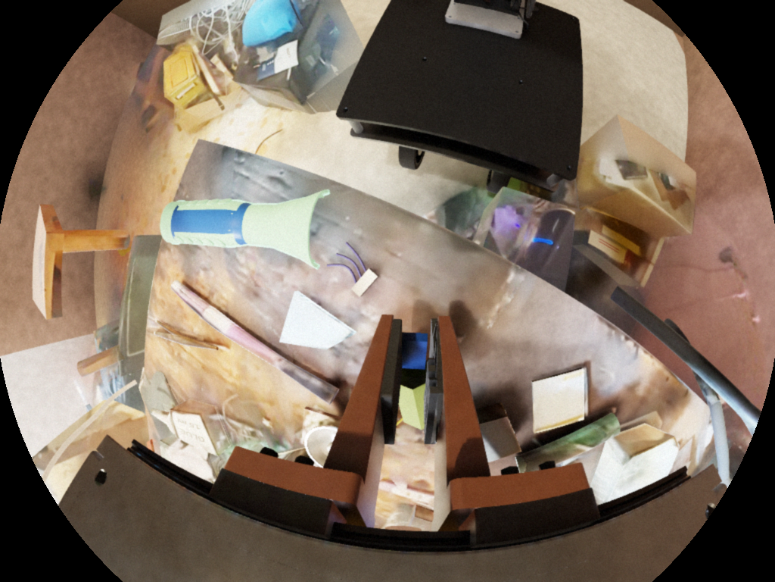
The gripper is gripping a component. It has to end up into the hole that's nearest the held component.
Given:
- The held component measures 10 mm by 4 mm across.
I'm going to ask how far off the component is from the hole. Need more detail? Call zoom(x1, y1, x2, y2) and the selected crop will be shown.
zoom(370, 300, 470, 400)
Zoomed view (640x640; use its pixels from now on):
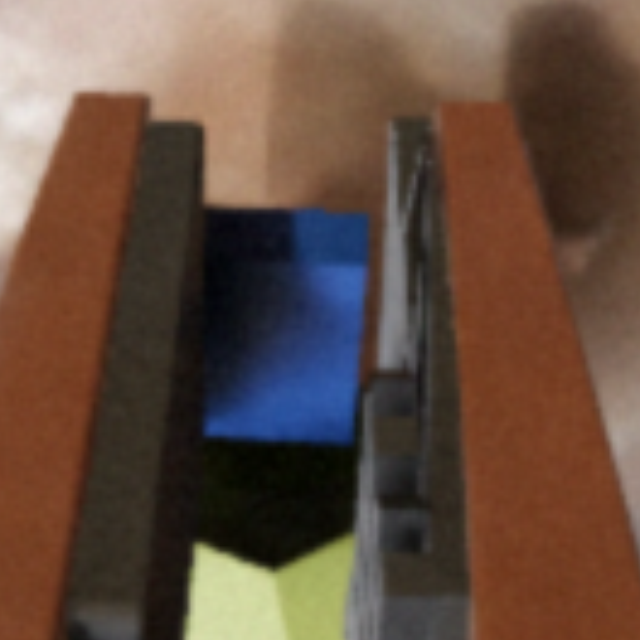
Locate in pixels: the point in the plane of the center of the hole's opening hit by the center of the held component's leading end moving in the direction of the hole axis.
[281, 441]
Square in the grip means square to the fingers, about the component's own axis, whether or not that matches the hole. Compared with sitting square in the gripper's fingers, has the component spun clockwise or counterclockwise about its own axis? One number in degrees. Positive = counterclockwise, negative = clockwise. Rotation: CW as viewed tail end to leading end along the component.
-2
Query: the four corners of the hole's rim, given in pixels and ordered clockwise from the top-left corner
[202, 442], [362, 429], [362, 480], [196, 492]
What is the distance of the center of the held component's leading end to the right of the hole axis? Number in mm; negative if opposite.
0
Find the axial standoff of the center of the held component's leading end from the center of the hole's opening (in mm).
2 mm
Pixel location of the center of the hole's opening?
[280, 461]
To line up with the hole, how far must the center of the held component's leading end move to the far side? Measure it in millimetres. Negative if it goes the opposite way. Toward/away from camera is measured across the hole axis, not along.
-2
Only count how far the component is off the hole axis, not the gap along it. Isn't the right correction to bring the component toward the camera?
Yes
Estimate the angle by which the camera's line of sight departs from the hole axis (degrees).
46 deg
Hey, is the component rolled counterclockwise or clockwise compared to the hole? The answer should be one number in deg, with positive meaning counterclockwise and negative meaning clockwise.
-2
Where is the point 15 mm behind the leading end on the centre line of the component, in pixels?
[279, 268]
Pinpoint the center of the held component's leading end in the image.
[275, 414]
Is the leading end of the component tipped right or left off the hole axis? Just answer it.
left
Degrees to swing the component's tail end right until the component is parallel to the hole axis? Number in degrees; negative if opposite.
-7
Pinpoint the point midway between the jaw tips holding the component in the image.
[288, 294]
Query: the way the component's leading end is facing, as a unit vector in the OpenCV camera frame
[0.06, 0.77, 0.64]
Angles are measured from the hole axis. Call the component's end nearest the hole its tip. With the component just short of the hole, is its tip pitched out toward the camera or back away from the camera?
Back away from the camera
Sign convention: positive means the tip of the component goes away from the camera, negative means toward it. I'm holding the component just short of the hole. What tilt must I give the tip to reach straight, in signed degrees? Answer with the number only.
-13
